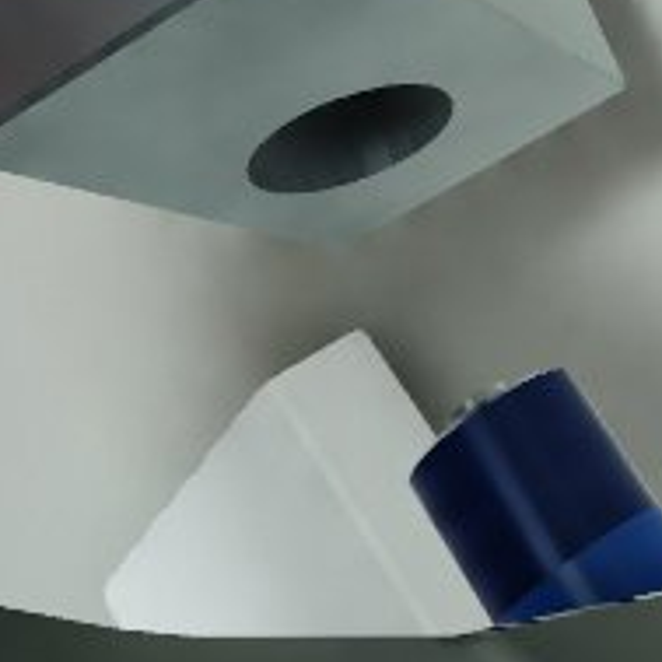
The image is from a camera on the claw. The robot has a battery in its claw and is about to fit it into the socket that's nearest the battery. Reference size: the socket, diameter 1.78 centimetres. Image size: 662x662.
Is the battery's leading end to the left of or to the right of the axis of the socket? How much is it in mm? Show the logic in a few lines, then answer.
Leading end at (474, 403), socket at (351, 140)
Gap along the axis ≈ 23.1 mm
Pushed straight in, it lands at (375, 131)
Its miss has a component of 25.6 px to the right
Scale that way ≈ 12.31 px/mm
Offset = 25.6 / 12.31 = 2.1 mm
Answer: Right, 2.1 mm
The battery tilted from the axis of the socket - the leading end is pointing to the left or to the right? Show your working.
Leading end at (474, 403)
10 mm back along its center line: (552, 525)
If it were straight, that would be at (524, 540)
The difference has a component of 31.4 px to the right
At about 14.17 px/mm, that's 31.4 / 14.17 = 2.2 mm
Its back end leans asin(2.2 / 10) = 13° that way, so its leading end points to the left
Answer: Left
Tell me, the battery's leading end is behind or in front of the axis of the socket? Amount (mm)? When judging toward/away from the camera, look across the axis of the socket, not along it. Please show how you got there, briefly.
Leading end at (474, 403), socket at (351, 140)
Gap along the axis ≈ 23.1 mm
Pushed straight in, it lands at (375, 131)
Its miss has a component of 1.0 px toward the viewer
Scale that way ≈ 4.74 px/mm
Offset = 1.0 / 4.74 = 0.2 mm
Answer: In front, 0.2 mm
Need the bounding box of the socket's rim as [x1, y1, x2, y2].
[246, 83, 453, 193]
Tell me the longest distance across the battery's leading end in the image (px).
163 px
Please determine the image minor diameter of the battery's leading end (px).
35 px
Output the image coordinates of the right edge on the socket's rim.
(454, 102)
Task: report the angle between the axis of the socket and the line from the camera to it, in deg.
67°
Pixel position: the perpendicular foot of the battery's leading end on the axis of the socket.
(448, 414)
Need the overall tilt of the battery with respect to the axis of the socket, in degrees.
13°
